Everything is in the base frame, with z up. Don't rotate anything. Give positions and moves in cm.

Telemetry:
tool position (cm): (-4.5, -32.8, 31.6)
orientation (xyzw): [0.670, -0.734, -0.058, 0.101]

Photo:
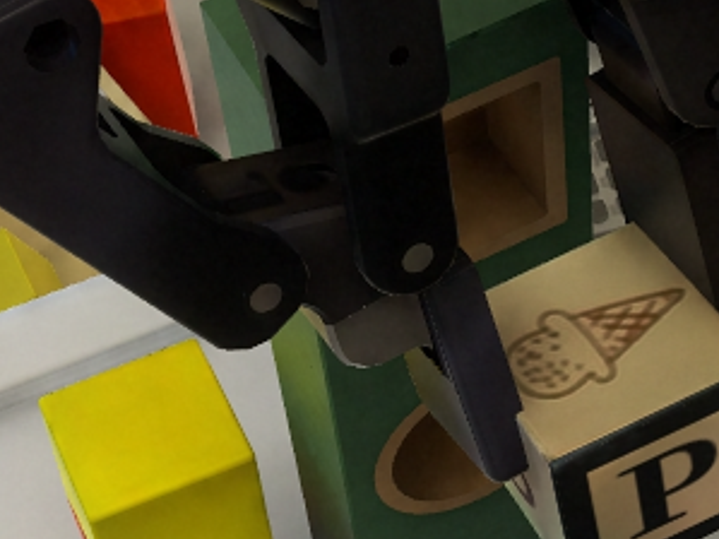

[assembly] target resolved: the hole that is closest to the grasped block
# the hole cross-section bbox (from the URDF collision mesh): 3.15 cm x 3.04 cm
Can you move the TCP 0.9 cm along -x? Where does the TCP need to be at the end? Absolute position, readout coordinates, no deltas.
(-5.4, -32.8, 31.6)
